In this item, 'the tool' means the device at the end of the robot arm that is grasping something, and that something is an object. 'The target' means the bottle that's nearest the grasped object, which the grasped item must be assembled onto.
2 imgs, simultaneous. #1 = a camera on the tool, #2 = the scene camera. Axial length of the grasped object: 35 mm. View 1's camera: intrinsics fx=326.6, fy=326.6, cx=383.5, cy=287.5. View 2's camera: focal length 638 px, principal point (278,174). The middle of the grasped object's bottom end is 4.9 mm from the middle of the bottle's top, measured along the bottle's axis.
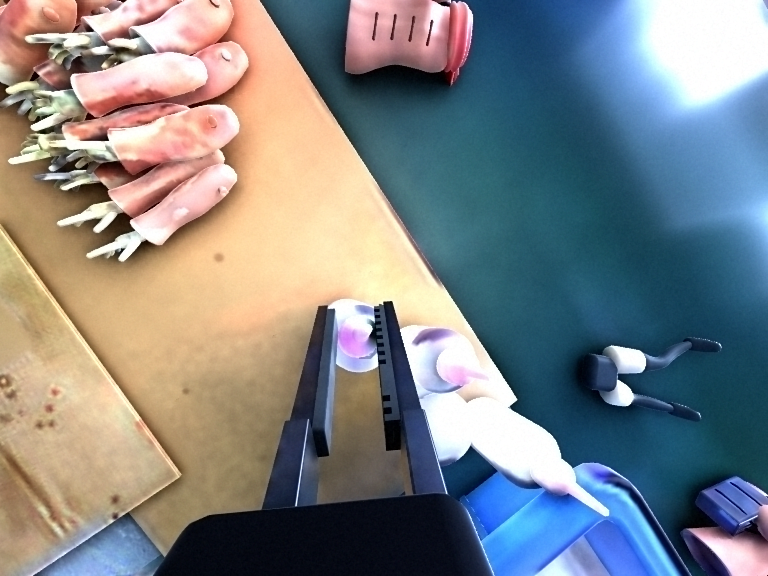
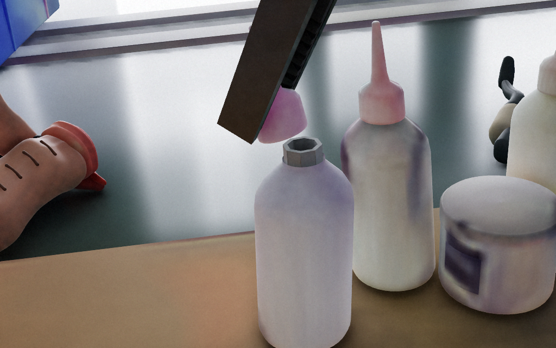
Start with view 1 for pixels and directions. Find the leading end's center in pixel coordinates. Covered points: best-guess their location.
(356,337)

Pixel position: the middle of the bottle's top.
(365,345)

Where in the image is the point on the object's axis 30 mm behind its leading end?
(364,329)

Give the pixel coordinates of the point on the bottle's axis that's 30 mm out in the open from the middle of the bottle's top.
(373,361)

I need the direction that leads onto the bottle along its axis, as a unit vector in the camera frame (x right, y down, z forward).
[-0.15, -0.01, 0.99]

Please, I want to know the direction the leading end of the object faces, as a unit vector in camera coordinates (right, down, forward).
[-0.17, 0.23, 0.96]

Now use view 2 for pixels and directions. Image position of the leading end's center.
(283,133)

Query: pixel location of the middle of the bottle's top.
(302,144)

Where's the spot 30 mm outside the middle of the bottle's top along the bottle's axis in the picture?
(295,53)

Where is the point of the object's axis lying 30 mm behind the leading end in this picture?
(256,41)

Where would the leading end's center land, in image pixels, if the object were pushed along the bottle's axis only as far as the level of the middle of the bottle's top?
(284,147)

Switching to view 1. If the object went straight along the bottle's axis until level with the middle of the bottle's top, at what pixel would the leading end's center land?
(356,335)

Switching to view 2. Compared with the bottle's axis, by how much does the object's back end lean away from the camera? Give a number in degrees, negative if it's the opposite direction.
+8

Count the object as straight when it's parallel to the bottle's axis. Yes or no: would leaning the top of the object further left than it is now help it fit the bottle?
no

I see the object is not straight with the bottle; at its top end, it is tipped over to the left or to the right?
It is tipped to the left.

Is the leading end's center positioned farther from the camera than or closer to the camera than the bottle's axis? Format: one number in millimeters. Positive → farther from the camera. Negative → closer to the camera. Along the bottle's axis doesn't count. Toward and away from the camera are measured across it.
-1

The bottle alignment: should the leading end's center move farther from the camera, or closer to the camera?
Farther
